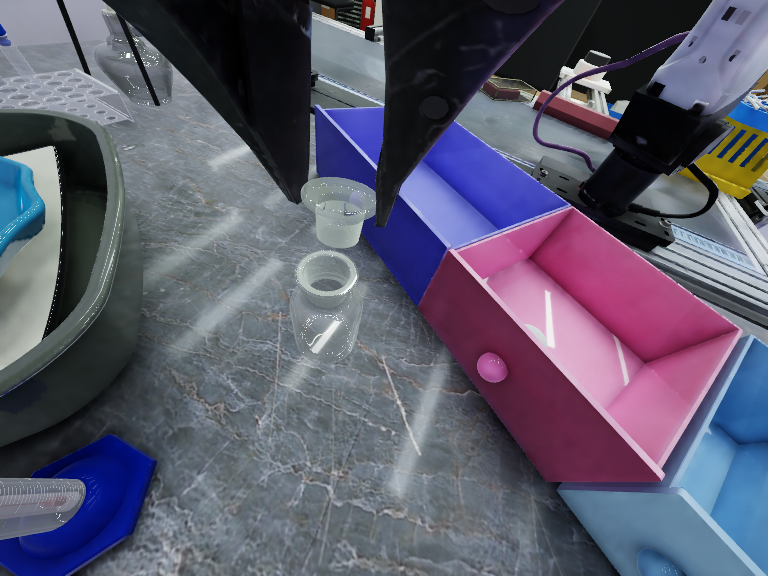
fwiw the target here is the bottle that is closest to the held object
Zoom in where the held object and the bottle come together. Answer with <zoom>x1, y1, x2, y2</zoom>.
<zoom>250, 160, 420, 330</zoom>
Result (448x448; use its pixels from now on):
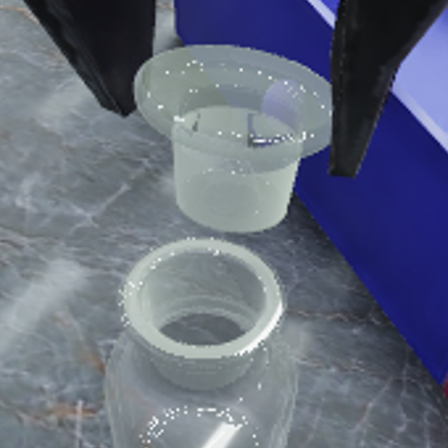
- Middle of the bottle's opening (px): [203, 295]
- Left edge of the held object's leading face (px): [175, 194]
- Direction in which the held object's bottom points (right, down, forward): [-0.20, 0.71, 0.68]
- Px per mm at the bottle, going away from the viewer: 3.8
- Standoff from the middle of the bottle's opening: 13 mm
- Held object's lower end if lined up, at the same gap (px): [203, 251]
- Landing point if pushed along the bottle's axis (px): [230, 244]

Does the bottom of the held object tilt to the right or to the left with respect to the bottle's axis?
Left

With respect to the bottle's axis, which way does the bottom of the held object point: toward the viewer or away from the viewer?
Toward

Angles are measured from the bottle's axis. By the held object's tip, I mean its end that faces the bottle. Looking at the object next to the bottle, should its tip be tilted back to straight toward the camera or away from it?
Its tip should be tilted back away from the camera.

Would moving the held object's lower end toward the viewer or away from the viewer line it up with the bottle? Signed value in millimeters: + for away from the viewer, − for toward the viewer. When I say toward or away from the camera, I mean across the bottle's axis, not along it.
-15
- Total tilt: 10 degrees
